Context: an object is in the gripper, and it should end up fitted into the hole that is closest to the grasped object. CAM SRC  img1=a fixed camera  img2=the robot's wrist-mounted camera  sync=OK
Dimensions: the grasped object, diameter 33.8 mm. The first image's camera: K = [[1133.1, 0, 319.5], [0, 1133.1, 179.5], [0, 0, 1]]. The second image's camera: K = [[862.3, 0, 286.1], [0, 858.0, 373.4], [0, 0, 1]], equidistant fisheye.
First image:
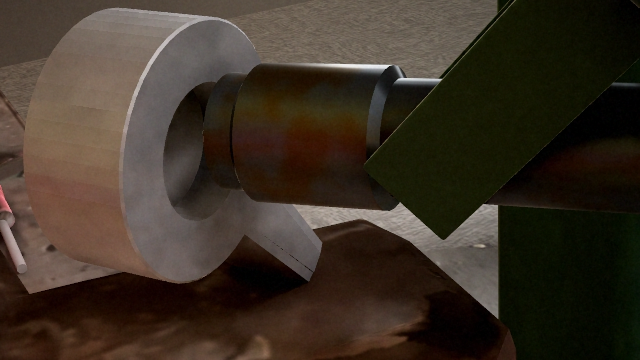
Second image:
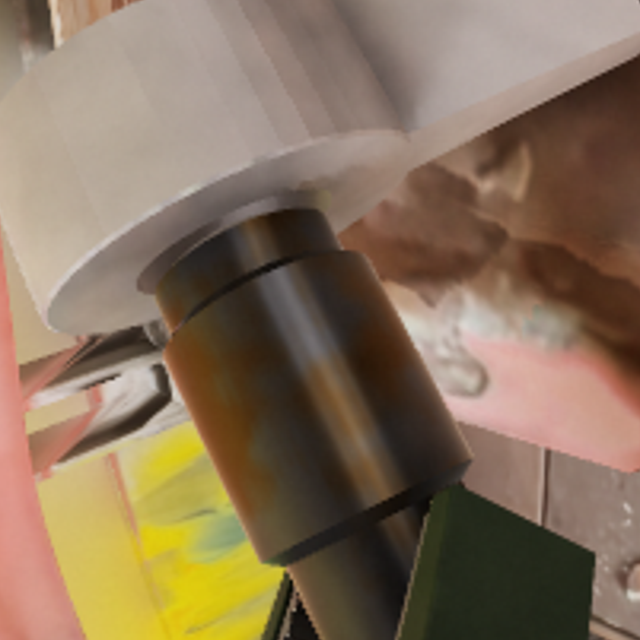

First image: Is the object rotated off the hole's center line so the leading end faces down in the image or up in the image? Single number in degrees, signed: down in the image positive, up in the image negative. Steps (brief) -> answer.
Leading end at (224, 130)
50 mm back along its center line: (416, 139)
If it were straight, that would be at (409, 159)
The difference has a component of 21.0 px up in the image
At about 4.37 px/mm, that's 21.0 / 4.37 = 4.8 mm
Its tail end leans asin(4.8 / 50) = 6° that way, so its leading end points down in the image
So: 6
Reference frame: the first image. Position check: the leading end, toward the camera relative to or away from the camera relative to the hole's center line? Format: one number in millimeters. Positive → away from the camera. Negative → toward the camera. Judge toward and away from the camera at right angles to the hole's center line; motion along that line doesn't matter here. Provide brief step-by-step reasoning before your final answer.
The first image: leading end at (224, 130), hole at (204, 151)
The second image: leading end at (236, 251), hole at (235, 243)
Let g be the gap along the axis, d the offset away from the first image's camera, and s the offset downward in the first image
s ≈ -5.9 mm
In the first image it looks 3.9 mm out along the axis: 0.84 g + 0.54 d + 0.01 s = 3.9
In the second image it looks -0.3 mm across the axis (right is positive): 0.87 d + 0.49 s = -0.3
Solving: g = 2.8 mm, d = 3.0 mm
So: 3.0
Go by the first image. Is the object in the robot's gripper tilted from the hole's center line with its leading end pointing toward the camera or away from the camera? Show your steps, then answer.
Leading end at (224, 130)
50 mm back along its center line: (416, 139)
If it were straight, that would be at (409, 159)
The difference has a component of 6.0 px away from the camera
At about 1.69 px/mm, that's 6.0 / 1.69 = 3.6 mm
Its tail end leans asin(3.6 / 50) = 4° that way, so its leading end points toward the camera
So: Toward
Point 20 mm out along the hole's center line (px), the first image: (274, 163)
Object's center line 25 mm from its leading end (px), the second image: (309, 395)
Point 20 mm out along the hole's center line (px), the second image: (289, 354)
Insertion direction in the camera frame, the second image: [-0.43, -0.90, 0.09]
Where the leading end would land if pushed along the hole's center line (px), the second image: (228, 235)
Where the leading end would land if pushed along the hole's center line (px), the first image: (214, 129)
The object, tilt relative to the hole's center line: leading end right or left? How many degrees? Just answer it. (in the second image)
Left, 1°
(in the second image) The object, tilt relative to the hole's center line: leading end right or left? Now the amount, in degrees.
Left, 1°
